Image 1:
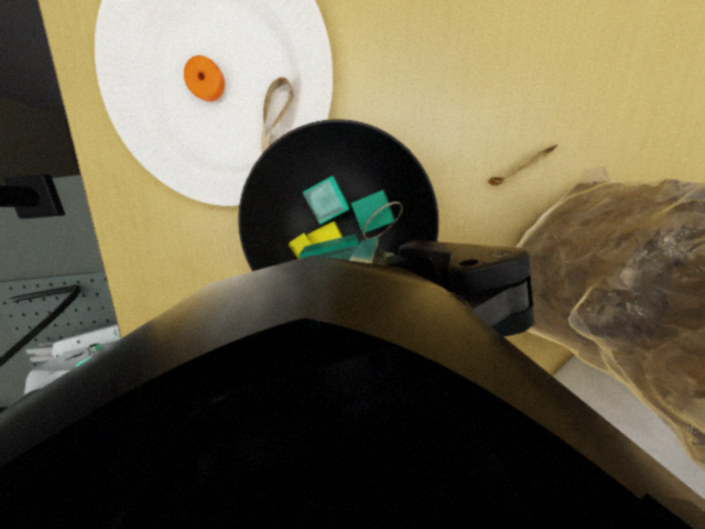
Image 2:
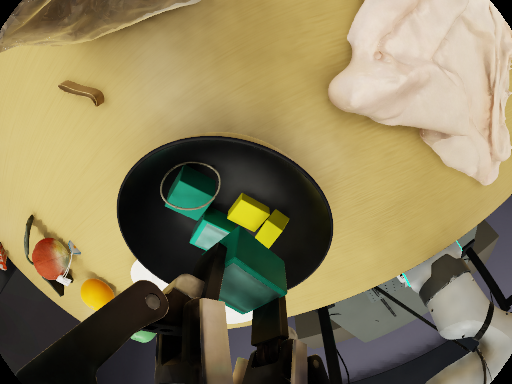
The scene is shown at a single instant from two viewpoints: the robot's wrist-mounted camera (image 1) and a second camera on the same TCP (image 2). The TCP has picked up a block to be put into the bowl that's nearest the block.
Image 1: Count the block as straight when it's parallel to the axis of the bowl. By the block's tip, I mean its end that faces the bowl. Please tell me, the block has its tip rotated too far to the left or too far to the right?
Too far to the left.
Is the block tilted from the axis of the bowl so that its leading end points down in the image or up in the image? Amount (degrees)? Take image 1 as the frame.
Up, 2°
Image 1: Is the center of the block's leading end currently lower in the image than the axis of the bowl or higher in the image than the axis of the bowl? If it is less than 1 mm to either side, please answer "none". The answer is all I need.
Lower
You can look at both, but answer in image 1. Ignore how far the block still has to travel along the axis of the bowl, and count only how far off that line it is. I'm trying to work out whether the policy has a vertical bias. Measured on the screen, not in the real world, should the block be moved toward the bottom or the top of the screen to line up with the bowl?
Top
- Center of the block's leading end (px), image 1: [335, 262]
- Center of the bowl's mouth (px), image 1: [336, 231]
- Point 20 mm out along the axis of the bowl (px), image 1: [334, 233]
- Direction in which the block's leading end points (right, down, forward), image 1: [-0.06, -0.26, 0.96]
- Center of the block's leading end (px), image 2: [242, 258]
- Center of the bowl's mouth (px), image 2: [219, 248]
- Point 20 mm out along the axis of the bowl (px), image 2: [215, 270]
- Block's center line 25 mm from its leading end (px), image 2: [239, 289]
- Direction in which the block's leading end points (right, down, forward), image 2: [0.03, -0.45, 0.89]
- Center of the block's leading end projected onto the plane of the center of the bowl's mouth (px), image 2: [244, 238]
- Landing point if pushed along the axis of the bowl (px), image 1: [337, 257]
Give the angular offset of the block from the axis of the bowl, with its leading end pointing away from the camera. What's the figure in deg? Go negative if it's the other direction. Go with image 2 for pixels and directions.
+5
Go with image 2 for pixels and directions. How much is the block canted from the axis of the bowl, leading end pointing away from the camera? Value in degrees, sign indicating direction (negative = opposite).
+5
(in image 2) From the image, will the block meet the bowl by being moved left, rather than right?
Yes
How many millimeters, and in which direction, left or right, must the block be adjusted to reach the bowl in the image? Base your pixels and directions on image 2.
17 mm, left
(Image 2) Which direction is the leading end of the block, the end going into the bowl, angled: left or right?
right
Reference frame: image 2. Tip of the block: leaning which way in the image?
Right
